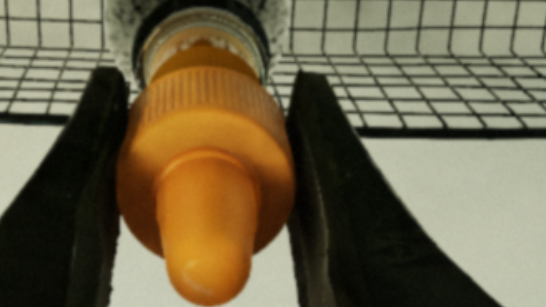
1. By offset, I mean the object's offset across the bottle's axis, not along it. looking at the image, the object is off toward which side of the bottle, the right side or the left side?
the left side
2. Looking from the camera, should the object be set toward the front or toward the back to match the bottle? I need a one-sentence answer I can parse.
It should be set toward the back.
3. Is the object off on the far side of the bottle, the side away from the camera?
No
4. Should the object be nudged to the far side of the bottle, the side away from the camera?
Yes
